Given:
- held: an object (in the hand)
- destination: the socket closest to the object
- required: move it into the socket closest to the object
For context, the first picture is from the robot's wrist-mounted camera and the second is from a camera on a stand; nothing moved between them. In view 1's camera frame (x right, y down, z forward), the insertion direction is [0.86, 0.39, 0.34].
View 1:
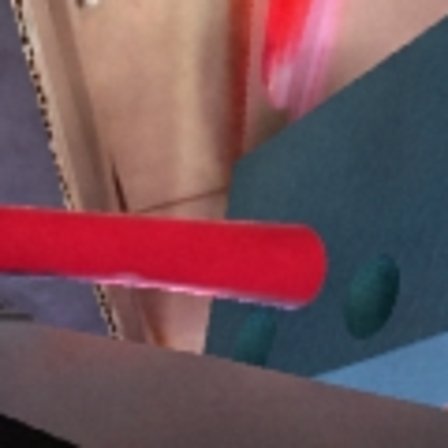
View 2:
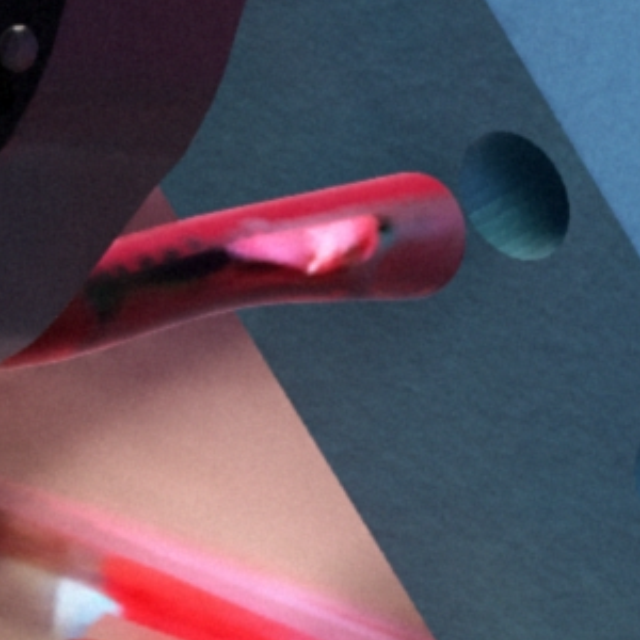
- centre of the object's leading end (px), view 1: (295, 266)
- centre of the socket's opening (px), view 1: (371, 296)
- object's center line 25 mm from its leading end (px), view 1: (196, 260)
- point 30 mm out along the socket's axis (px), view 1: (248, 251)
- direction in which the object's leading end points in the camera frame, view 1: [0.76, 0.17, 0.62]
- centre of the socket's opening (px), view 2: (513, 195)
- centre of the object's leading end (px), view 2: (412, 236)
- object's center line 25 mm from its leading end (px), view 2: (312, 249)
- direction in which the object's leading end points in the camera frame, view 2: [0.46, -0.12, 0.88]
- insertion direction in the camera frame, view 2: [0.61, -0.41, 0.68]
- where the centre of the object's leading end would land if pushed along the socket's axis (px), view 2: (508, 180)
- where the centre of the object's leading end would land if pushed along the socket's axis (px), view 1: (377, 296)
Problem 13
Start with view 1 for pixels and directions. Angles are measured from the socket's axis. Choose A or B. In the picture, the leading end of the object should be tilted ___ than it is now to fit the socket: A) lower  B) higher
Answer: A
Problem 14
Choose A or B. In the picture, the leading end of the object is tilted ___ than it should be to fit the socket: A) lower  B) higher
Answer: B
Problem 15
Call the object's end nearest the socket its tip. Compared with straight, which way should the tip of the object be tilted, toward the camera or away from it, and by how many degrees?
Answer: Toward the camera, 18°
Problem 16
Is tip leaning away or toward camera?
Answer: away
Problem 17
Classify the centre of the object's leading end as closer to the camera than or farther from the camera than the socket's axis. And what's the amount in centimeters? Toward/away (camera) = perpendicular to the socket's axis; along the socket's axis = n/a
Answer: 0.21 cm closer
